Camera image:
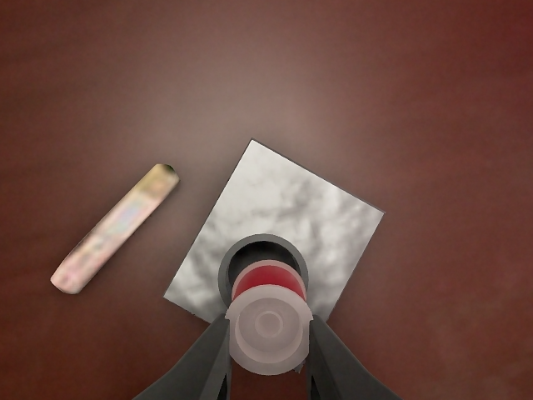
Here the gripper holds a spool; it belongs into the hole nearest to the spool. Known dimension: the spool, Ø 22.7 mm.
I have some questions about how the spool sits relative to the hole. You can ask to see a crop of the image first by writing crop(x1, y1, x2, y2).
crop(170, 200, 330, 360)
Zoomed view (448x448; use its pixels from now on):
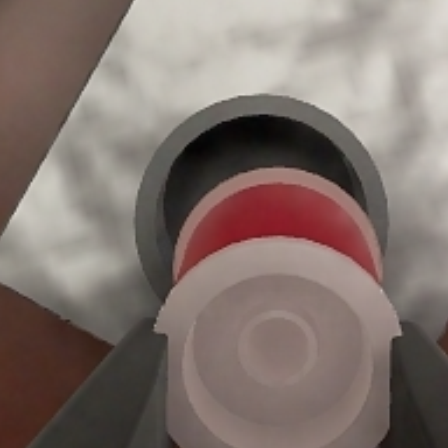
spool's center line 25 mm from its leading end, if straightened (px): [287, 315]
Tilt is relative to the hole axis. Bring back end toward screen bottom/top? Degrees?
Toward screen top, 8°
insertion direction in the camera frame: [-0.03, 0.05, 1.00]
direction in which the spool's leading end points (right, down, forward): [0.01, -0.10, 1.00]
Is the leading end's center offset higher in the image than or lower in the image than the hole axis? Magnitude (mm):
lower, 3.9 mm
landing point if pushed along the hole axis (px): [275, 255]
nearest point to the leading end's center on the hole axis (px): [263, 231]
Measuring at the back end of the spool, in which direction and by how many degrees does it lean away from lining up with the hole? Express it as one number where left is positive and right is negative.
+2°
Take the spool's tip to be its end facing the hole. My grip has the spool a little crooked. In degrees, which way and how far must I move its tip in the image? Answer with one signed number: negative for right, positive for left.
2°
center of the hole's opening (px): [261, 221]
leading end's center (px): [277, 267]
